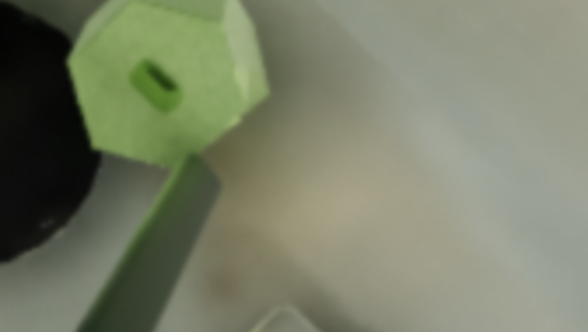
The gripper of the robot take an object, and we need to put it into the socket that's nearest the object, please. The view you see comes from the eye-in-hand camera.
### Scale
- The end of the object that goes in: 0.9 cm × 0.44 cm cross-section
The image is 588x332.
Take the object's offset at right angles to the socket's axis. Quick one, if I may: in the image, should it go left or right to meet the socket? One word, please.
left
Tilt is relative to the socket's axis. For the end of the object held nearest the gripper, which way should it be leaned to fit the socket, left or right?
right
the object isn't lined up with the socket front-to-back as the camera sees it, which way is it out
back, away from the camera
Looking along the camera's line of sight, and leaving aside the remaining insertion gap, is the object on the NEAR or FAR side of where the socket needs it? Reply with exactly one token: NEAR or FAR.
FAR
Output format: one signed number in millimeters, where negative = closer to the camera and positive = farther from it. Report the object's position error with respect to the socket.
13.5
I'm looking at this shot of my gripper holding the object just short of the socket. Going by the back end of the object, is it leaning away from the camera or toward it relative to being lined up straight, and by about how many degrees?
Toward the camera, 5°
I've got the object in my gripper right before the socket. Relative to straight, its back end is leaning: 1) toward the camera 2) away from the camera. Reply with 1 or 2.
1
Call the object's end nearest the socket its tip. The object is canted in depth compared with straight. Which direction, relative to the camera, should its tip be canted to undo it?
Toward the camera
